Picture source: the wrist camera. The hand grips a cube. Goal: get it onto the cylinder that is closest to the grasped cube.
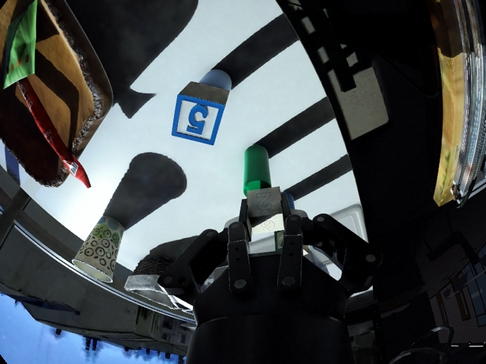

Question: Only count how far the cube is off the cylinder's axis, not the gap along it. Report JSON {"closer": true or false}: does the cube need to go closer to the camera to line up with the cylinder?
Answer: {"closer": true}
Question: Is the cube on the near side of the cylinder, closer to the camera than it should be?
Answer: No
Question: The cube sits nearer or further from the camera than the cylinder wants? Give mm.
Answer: Further, 2.3 mm.
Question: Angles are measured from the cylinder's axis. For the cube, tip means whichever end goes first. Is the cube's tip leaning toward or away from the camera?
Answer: It's leaning toward the camera.
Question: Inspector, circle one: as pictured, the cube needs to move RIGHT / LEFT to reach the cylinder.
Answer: Left
